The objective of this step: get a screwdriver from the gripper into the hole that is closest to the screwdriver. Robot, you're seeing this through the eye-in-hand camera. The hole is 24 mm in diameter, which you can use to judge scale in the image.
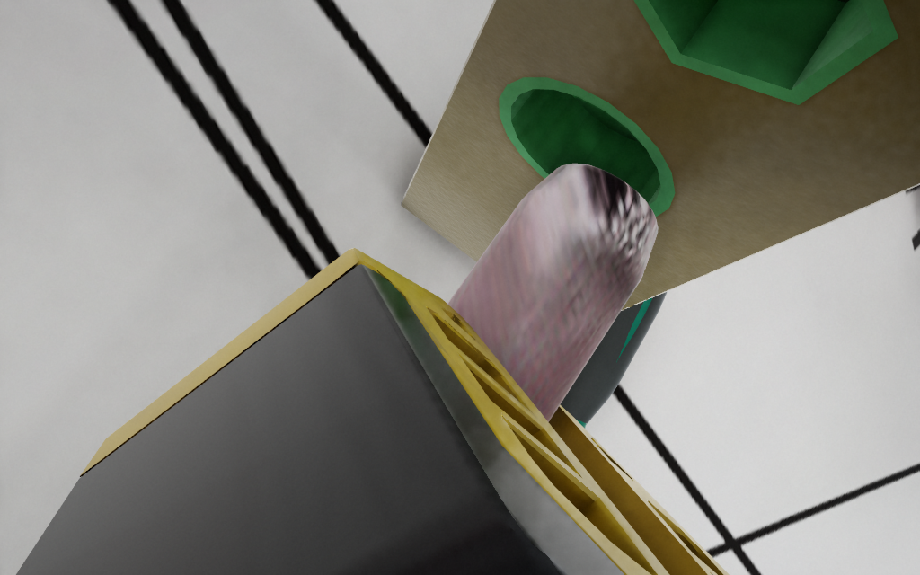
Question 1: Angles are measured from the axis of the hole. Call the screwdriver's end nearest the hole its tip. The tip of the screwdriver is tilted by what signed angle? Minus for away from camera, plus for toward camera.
+2°

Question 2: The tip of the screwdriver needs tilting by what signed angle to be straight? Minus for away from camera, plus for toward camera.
-2°

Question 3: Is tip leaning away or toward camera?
toward

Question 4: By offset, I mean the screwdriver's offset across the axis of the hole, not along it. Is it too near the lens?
Yes

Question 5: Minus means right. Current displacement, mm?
-6.5 mm

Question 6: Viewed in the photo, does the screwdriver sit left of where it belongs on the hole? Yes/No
No
